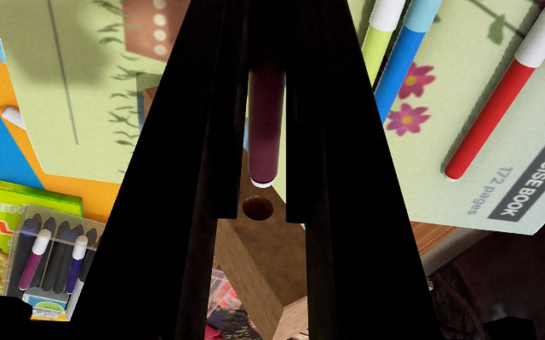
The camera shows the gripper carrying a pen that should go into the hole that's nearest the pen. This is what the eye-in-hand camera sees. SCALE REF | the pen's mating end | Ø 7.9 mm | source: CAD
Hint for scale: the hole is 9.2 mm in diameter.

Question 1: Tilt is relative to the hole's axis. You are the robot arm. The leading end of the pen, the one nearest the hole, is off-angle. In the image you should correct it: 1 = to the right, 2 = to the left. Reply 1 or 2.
2
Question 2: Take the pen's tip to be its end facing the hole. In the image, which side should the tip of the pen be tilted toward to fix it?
Left
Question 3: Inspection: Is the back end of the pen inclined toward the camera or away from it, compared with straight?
The back end is inclined 6° toward the camera.
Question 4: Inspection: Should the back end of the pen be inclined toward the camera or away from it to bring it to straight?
The back end should be inclined 6° away from the camera.
